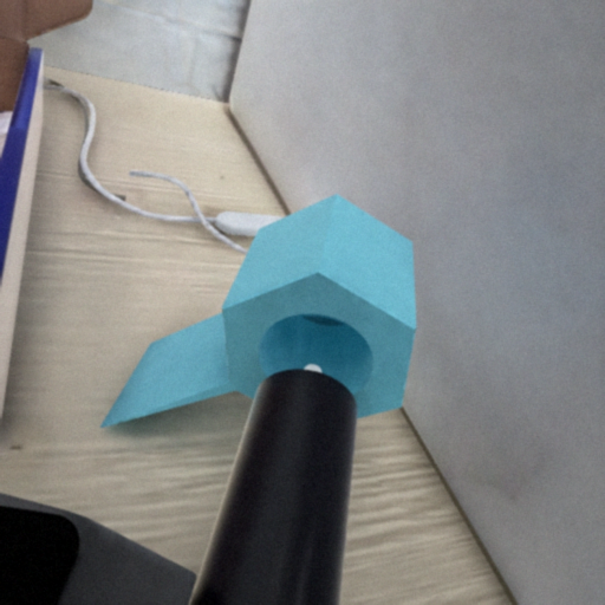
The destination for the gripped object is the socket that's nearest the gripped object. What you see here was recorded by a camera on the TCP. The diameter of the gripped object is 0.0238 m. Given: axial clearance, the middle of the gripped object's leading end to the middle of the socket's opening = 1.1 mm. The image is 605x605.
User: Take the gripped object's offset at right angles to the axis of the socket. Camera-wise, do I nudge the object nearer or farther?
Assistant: nearer
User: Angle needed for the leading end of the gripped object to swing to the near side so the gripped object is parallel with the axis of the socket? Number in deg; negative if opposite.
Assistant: -0.7
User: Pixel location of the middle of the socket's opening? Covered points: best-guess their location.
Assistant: [315, 360]
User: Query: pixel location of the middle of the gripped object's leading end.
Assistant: [313, 370]
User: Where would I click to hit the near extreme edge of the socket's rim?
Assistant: [323, 315]
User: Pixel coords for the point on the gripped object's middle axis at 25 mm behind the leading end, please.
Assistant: [296, 453]
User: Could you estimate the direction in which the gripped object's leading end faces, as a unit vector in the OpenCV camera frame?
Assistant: [0.15, -0.59, 0.79]
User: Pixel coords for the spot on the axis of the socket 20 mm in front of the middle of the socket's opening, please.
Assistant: [302, 422]
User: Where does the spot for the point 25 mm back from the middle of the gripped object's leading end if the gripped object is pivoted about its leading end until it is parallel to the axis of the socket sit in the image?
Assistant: [296, 452]
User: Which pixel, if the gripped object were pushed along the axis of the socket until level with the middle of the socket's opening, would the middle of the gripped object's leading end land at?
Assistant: [313, 367]
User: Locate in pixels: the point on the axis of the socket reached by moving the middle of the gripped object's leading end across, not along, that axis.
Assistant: [314, 363]
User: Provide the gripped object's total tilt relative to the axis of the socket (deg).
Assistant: 0.7°
